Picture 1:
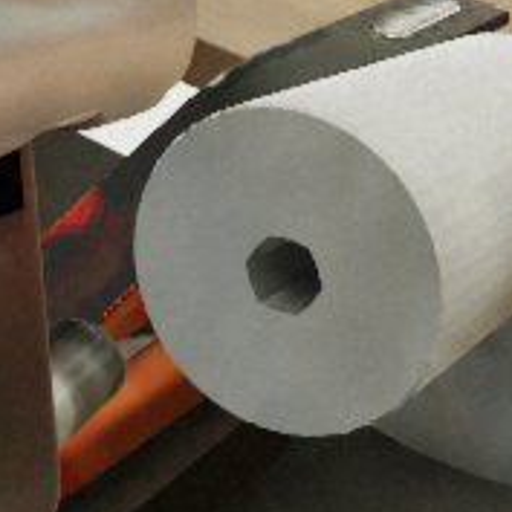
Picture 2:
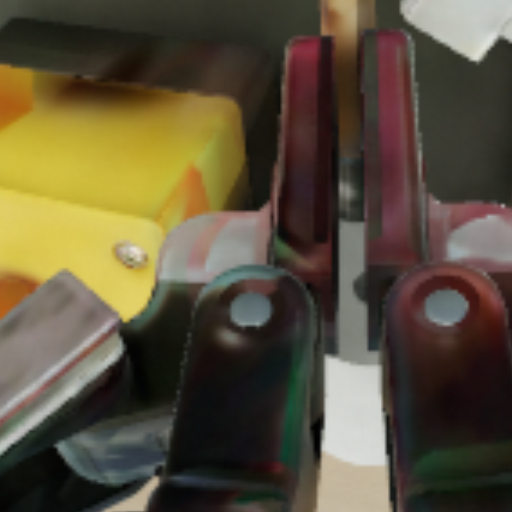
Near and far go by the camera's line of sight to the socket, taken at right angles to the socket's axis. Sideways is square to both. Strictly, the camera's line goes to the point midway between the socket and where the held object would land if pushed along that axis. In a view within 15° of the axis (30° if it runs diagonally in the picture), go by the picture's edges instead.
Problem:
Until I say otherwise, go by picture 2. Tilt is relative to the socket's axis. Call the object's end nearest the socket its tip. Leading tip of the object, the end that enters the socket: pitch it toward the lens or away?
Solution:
Away
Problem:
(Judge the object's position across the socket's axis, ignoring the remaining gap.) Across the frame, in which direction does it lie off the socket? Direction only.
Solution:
left
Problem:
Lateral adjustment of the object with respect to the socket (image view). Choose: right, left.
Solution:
Right
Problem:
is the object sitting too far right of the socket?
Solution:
no
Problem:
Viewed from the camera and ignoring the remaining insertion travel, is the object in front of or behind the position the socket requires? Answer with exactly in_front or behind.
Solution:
in_front
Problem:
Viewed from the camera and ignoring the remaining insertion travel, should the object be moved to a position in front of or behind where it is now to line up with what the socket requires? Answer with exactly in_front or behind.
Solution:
behind
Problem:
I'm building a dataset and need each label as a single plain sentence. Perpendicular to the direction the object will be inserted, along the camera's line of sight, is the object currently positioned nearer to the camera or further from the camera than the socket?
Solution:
It is positioned nearer to the camera.
